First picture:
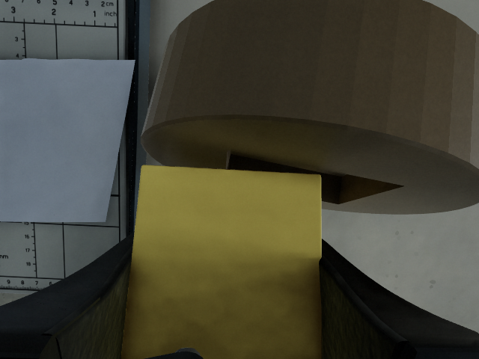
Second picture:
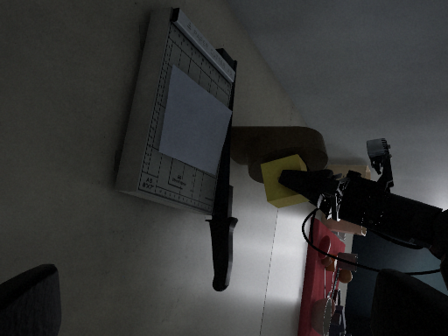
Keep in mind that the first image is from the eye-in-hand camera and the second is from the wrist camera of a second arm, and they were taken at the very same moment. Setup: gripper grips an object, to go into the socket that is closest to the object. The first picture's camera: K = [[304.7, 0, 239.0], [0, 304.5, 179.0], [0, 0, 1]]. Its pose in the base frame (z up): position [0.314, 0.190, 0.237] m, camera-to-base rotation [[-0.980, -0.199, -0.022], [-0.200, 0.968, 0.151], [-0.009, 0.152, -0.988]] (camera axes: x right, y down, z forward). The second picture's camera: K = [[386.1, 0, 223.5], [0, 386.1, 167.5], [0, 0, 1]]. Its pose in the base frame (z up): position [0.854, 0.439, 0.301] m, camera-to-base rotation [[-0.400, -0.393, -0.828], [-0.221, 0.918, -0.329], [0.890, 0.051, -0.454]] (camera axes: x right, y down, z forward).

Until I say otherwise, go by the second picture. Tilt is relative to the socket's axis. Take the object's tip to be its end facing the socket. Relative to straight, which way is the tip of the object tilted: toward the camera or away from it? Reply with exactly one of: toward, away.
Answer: toward
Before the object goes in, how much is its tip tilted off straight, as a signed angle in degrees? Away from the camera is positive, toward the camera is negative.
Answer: -9°
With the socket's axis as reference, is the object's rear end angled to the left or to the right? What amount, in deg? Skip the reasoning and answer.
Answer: right, 1°
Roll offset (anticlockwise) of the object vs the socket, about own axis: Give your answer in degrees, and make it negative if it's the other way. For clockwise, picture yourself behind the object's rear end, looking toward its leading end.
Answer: 0
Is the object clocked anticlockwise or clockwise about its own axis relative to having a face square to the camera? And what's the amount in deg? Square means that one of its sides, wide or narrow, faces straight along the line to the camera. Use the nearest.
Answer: anticlockwise, 11°
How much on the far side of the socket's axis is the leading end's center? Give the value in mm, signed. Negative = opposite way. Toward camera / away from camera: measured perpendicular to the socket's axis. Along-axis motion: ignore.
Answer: -26.8
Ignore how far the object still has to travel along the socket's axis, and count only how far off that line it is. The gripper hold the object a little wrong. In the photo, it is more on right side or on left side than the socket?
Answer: Left side
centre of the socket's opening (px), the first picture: [295, 183]
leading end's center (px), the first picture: [230, 183]
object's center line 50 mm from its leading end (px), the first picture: [224, 306]
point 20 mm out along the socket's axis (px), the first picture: [287, 229]
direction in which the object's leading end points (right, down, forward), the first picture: [0.04, -0.98, 0.18]
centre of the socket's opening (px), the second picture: [288, 167]
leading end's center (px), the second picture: [283, 164]
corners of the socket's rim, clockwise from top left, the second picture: [265, 165], [301, 155], [310, 170], [276, 179]
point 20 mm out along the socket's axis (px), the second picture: [290, 178]
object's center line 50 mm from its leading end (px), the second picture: [290, 194]
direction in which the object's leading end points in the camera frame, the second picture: [-0.15, -0.93, 0.33]
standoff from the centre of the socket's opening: 5.5 mm
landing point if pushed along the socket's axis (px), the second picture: [283, 161]
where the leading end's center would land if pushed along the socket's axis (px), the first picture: [232, 171]
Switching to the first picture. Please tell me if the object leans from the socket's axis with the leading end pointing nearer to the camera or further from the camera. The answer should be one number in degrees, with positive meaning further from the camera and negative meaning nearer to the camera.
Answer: -1
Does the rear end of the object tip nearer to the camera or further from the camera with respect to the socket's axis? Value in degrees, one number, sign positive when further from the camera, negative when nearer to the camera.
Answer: 1
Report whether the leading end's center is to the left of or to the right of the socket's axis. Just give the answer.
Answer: left
